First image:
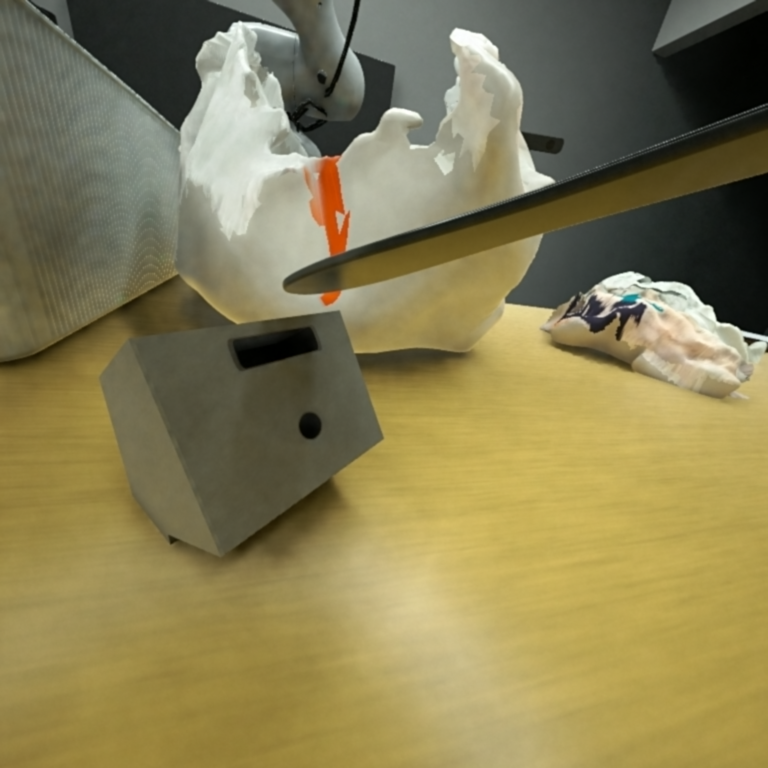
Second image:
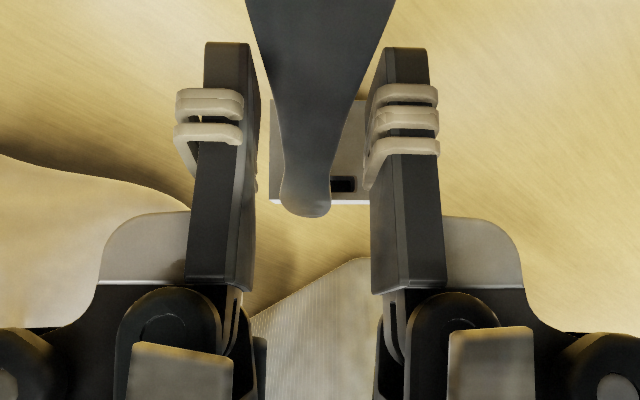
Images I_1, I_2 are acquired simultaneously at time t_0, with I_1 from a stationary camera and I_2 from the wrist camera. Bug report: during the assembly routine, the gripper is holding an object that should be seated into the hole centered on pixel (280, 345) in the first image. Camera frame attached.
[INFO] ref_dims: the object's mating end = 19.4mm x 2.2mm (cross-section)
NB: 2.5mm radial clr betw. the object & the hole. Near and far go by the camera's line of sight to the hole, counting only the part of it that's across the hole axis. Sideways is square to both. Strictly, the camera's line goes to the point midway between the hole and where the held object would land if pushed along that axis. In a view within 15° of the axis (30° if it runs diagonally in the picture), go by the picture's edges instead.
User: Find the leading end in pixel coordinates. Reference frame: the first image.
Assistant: (293, 290)
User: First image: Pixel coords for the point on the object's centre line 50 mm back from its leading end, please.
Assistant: (461, 238)
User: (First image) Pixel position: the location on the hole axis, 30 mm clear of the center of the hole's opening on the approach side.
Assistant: (361, 305)
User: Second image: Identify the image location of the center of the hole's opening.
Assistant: (327, 183)
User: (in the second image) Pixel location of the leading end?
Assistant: (305, 215)
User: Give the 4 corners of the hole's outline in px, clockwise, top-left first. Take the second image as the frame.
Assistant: (300, 175), (354, 176), (354, 192), (300, 191)
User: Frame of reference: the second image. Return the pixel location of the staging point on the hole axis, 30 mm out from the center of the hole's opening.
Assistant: (331, 176)
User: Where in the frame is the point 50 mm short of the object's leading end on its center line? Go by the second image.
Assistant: (307, 182)
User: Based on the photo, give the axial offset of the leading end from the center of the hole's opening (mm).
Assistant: 1 mm
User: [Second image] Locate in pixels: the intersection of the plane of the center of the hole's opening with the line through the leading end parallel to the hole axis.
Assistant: (305, 215)
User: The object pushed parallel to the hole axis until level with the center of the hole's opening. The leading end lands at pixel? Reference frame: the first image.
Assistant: (292, 291)
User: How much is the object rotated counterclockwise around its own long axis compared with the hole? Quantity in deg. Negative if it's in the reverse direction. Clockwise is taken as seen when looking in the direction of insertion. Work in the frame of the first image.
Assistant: -9
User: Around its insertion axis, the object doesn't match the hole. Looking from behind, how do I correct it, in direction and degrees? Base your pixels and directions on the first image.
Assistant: Counter-clockwise by 9°
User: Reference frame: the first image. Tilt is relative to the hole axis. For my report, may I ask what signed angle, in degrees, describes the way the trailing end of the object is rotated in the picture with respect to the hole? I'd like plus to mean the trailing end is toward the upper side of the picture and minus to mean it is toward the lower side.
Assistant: -10°
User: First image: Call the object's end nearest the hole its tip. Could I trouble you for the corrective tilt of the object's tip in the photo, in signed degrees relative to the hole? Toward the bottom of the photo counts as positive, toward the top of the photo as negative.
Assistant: +10°
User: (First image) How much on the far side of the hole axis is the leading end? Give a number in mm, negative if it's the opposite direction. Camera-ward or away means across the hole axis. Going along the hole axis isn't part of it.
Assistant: 14
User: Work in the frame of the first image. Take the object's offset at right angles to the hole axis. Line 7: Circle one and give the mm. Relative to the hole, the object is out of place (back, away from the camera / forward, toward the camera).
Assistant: Back, away from the camera, 14 mm
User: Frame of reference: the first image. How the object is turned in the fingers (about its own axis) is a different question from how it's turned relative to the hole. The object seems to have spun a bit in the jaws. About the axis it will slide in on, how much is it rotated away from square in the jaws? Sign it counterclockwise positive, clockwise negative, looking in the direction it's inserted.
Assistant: -9°
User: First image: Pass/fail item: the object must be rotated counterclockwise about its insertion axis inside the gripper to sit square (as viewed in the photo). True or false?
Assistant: True
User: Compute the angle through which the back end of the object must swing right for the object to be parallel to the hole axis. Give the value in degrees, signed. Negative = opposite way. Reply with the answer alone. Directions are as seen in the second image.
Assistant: -1
